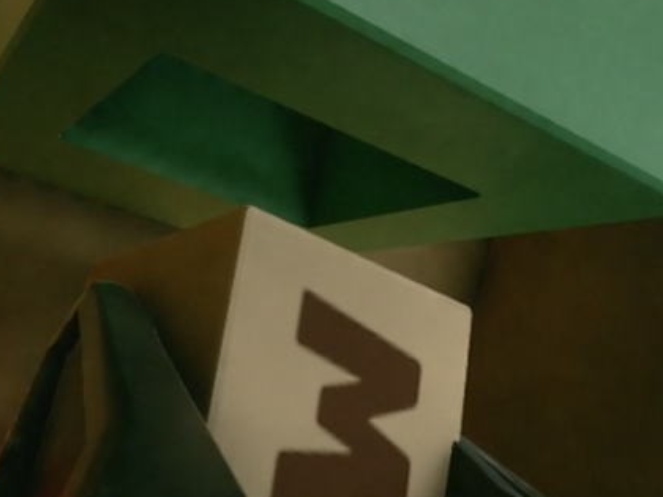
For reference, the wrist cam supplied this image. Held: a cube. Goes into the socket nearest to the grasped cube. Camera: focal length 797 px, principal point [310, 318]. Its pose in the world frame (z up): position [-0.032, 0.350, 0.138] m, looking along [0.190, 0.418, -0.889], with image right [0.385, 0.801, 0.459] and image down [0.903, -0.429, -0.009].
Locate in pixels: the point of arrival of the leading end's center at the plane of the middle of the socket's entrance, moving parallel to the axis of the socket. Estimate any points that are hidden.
[301, 175]

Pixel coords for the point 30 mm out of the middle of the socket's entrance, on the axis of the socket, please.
[190, 430]

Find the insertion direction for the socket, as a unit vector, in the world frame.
[-0.77, 0.64, 0.00]

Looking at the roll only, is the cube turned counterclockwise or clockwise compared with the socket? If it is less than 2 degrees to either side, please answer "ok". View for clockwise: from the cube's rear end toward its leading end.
clockwise

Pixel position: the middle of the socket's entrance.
[254, 164]

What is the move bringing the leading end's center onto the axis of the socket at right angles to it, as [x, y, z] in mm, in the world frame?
[-3.1, -3.7, -2.2]

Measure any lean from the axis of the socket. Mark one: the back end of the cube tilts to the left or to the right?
right

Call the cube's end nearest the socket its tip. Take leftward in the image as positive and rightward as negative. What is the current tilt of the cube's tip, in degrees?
3°

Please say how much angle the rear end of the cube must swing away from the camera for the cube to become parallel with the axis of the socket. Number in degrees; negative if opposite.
9

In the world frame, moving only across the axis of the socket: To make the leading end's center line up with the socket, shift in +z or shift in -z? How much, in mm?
2.2 mm -z

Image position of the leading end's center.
[276, 284]

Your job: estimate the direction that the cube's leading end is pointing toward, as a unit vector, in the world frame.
[-0.75, 0.64, -0.17]

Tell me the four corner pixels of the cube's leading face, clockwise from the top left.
[88, 262], [248, 199], [475, 306], [293, 336]

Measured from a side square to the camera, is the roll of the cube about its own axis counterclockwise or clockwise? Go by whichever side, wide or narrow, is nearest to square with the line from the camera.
clockwise

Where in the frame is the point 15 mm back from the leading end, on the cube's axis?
[253, 419]

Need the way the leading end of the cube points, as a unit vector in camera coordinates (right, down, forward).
[0.15, -0.95, 0.27]

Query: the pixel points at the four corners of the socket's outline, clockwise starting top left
[56, 137], [160, 50], [486, 196], [307, 228]
